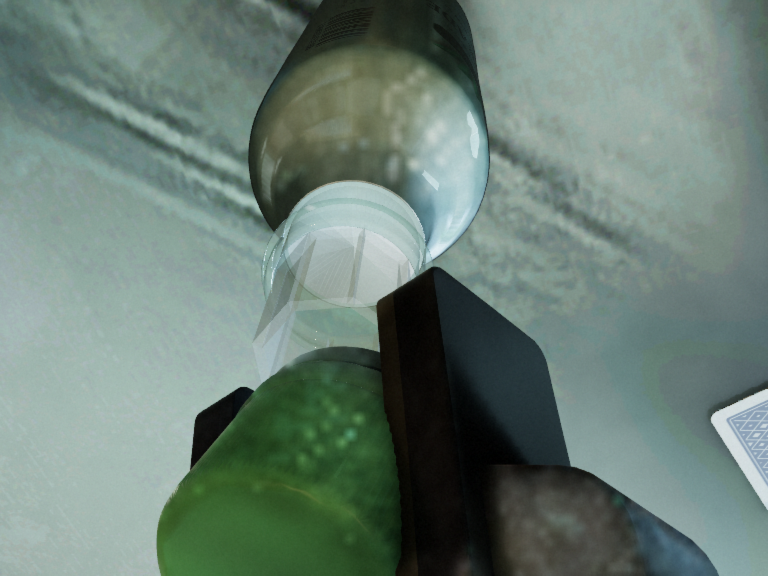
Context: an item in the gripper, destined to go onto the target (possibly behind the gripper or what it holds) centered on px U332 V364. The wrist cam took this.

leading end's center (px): (361, 444)
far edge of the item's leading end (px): (346, 528)
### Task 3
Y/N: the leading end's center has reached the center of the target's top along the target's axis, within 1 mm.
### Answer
no
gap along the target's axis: 15 mm
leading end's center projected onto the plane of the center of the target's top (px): (370, 367)
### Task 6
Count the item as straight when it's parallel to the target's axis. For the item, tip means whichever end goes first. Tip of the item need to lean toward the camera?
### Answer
Yes
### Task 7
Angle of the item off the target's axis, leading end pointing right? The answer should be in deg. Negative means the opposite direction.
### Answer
15
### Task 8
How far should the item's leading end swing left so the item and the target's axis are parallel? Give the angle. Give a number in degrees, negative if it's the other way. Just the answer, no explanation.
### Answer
15
